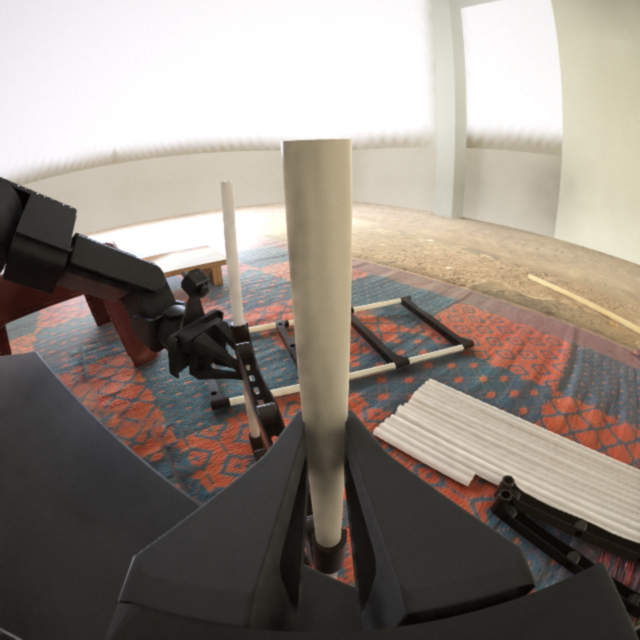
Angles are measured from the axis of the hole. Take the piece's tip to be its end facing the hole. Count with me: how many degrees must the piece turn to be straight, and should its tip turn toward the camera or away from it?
7 degrees, toward the camera.

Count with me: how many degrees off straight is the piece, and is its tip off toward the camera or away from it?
7 degrees, away from the camera.

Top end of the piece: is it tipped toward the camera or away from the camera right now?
toward
